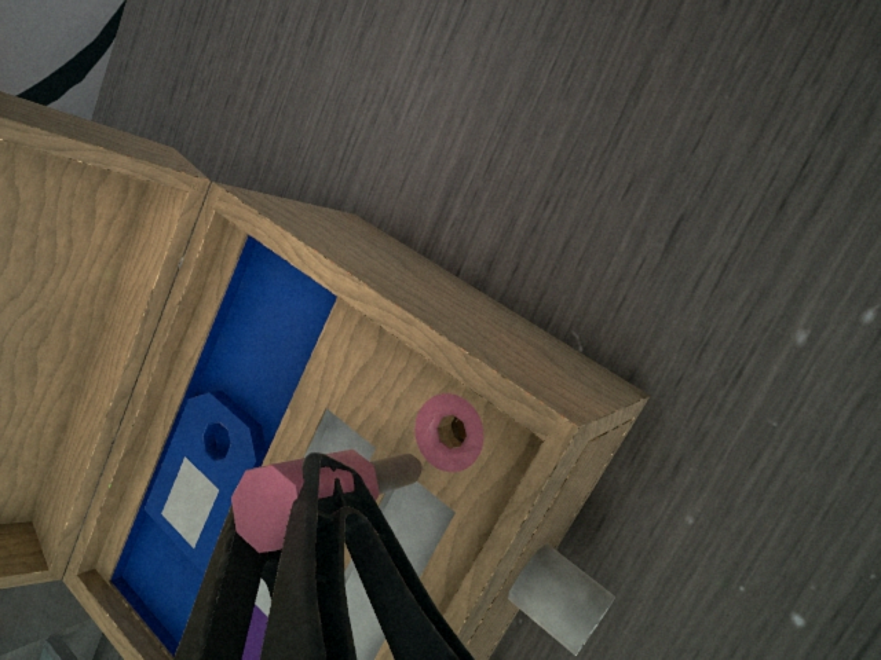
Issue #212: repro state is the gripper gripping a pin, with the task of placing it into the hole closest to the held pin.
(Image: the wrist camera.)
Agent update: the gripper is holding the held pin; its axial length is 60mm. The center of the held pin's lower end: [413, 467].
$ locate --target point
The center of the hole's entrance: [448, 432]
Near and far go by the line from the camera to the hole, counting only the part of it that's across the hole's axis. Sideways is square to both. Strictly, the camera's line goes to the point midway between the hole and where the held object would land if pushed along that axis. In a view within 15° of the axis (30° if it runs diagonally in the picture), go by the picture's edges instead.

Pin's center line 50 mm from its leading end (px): [298, 499]
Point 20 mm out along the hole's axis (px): [410, 444]
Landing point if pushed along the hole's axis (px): [441, 457]

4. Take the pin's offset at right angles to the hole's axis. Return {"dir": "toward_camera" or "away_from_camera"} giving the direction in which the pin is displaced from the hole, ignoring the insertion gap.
{"dir": "away_from_camera"}

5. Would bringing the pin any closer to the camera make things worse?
No

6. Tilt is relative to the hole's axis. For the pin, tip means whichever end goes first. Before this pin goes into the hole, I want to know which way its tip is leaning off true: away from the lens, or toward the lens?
Away from the lens

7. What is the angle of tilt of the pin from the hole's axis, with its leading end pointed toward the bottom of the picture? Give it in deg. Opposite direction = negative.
2

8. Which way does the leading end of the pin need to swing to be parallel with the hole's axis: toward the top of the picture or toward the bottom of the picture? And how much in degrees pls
Up, 2 degrees
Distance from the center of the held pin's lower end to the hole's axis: 7 mm
